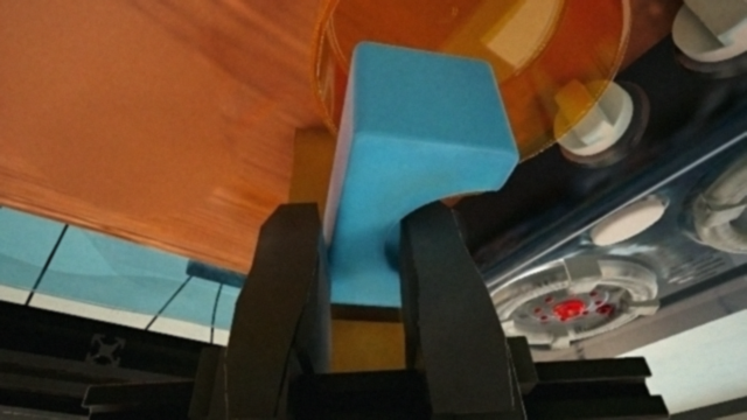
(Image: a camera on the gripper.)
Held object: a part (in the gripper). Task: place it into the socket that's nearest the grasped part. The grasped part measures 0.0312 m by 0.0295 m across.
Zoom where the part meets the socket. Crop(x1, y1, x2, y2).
crop(100, 0, 480, 380)
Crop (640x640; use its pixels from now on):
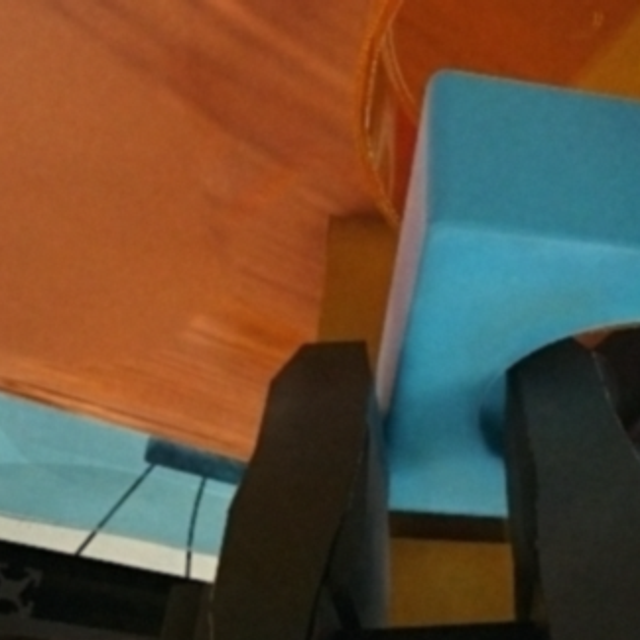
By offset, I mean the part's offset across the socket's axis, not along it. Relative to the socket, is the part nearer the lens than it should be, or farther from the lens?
Nearer
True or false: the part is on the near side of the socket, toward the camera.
True
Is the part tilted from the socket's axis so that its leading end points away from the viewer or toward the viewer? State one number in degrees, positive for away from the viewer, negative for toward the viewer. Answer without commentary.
0.8
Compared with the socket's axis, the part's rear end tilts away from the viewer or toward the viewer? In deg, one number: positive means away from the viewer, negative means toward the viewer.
-0.8
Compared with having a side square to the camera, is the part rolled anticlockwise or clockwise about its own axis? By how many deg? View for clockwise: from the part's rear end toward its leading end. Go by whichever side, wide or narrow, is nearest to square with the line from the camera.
18.2° anticlockwise
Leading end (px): (458, 442)
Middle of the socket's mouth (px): (447, 466)
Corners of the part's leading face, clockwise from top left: (377, 369), (533, 384), (547, 522), (369, 510)
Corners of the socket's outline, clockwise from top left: (367, 394), (521, 408), (536, 545), (360, 536)
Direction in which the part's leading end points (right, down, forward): [-0.19, 0.61, 0.77]
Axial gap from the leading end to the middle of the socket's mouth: 14.8 mm
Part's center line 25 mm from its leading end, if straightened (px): (491, 358)
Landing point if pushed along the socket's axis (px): (443, 481)
